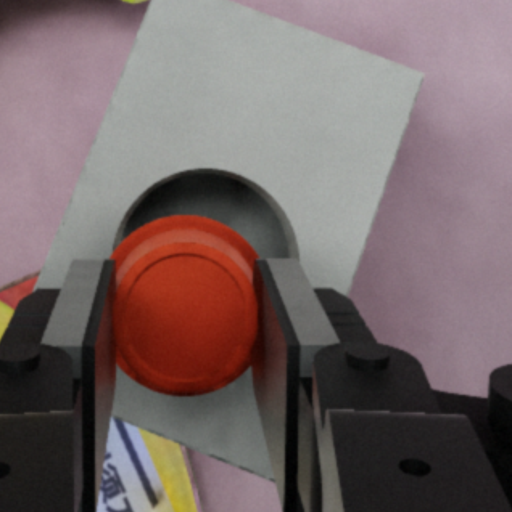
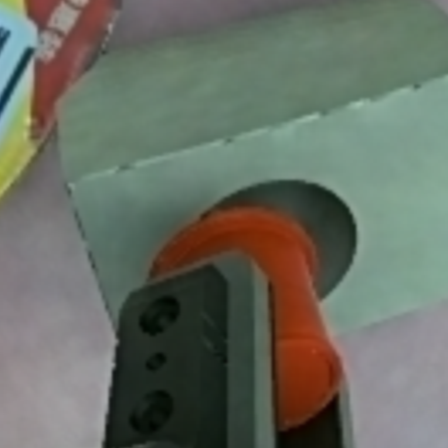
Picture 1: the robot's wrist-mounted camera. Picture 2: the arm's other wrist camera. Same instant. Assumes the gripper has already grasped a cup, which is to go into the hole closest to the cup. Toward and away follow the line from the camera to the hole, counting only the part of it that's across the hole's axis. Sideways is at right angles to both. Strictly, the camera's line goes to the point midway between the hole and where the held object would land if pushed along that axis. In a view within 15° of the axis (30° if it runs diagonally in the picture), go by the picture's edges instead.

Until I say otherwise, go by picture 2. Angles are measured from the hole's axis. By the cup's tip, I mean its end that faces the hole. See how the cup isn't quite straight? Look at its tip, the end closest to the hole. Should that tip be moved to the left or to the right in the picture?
Right
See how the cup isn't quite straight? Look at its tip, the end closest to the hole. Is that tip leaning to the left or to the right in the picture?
Left
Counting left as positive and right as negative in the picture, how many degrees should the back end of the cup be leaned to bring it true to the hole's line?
1.6°
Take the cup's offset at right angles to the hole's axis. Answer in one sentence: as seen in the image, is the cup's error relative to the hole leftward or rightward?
Its error is leftward.
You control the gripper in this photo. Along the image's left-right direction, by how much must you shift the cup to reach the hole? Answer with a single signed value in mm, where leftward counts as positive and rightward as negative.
-8 mm
